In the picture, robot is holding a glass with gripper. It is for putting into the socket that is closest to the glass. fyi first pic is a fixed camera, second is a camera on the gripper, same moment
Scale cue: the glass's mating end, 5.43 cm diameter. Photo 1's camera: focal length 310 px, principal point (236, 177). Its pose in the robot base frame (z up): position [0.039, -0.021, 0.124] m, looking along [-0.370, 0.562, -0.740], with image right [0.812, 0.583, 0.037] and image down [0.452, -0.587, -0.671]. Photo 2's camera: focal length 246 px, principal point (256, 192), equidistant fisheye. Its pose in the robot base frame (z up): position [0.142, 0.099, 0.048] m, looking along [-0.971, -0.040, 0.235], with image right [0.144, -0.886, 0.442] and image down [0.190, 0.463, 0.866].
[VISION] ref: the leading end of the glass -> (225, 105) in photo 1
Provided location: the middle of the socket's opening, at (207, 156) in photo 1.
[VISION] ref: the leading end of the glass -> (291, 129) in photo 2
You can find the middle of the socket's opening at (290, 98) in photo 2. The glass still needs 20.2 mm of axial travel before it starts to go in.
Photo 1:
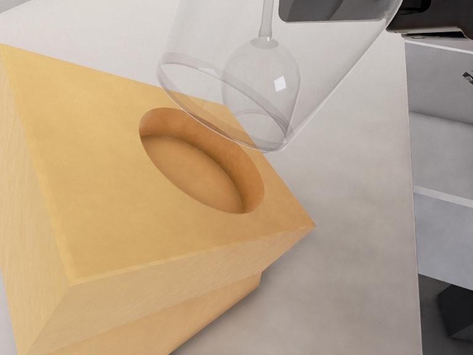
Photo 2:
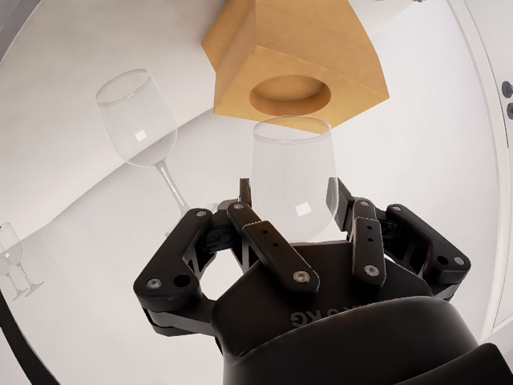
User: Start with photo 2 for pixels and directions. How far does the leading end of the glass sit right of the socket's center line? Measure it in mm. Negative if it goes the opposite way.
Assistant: -0.4
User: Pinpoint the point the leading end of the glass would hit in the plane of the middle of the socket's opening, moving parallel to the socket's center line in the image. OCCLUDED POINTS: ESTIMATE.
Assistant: (289, 103)
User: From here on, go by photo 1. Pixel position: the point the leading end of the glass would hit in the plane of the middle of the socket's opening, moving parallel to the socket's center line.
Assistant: (196, 146)
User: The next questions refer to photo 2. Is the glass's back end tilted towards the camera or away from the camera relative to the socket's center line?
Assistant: away
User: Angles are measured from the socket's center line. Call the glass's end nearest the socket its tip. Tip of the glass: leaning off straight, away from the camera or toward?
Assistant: Toward
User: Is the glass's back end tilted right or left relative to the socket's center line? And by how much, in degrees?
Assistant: 0.9° left
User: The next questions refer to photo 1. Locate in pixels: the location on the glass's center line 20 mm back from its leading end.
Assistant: (255, 53)
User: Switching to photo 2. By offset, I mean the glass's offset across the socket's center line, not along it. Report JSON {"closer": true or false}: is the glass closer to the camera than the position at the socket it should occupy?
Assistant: {"closer": false}
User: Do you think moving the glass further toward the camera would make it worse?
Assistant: No
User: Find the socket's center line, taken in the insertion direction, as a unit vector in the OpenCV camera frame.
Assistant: [-0.01, -0.99, 0.16]
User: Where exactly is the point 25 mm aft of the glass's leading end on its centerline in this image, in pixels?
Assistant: (292, 166)
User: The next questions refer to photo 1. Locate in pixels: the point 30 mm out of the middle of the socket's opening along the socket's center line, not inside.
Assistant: (254, 94)
